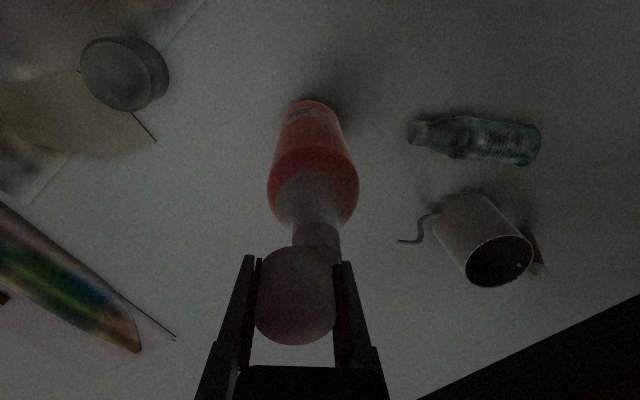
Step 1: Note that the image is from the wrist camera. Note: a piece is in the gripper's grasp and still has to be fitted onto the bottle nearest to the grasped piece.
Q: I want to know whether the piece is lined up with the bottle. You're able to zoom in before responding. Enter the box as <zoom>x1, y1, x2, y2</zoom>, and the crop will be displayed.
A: <zoom>200, 170, 360, 330</zoom>
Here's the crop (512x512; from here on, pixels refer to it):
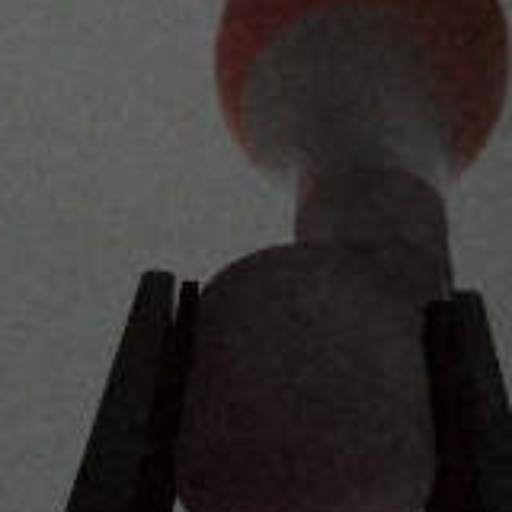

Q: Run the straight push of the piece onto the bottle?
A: No. Move the piece 10 mm right and 6 mm farther from the camera. Then guide it straight on.

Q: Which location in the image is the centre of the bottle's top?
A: (377,301)

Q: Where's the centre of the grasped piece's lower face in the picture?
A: (308,339)

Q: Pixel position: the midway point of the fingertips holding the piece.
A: (309,327)

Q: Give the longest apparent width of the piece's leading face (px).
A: 242 px

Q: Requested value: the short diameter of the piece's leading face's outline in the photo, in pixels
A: 182 px

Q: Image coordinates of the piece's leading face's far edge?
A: (313,425)

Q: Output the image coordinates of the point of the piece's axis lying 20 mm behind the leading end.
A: (305,463)

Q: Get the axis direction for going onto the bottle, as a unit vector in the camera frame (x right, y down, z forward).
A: [-0.05, -0.49, 0.87]

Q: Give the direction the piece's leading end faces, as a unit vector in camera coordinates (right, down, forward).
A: [-0.05, -0.48, 0.87]

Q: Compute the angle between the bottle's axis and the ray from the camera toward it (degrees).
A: 41°

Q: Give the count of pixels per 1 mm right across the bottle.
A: 6.8

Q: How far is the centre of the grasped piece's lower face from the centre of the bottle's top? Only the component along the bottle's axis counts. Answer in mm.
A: 14 mm

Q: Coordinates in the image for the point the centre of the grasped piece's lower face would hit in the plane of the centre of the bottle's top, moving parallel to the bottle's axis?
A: (309,272)

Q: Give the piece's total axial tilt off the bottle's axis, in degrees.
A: 0°
